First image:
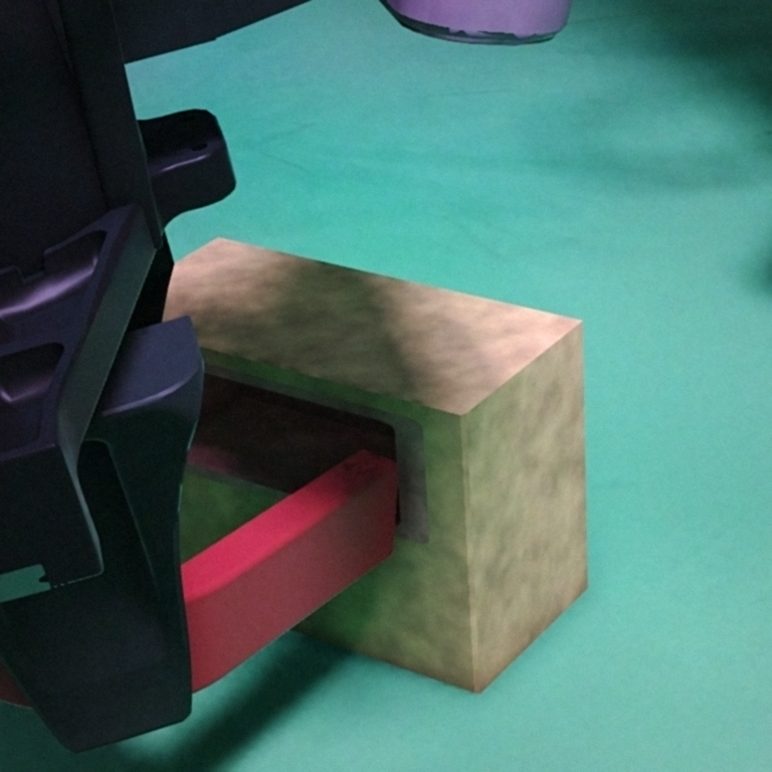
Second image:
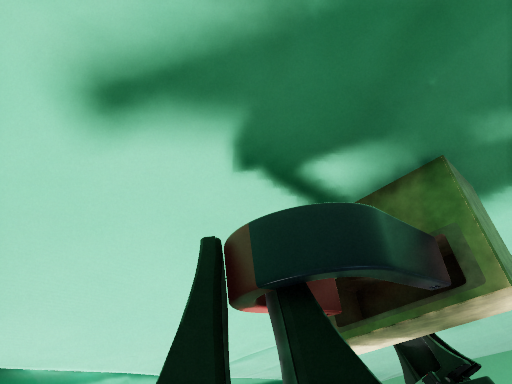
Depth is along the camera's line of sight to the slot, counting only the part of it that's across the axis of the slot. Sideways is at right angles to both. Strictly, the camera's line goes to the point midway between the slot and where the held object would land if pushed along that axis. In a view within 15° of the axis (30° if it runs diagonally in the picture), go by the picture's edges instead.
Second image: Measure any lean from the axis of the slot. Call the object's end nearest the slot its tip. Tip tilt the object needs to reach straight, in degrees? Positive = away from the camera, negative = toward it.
-2.5°
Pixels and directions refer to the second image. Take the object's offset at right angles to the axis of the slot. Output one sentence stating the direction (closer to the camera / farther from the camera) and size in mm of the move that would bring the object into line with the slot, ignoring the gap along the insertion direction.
Move it 3.4 mm closer to the camera.
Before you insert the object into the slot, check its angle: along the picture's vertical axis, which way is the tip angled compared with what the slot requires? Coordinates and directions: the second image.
Up
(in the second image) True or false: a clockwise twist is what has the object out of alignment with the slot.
True
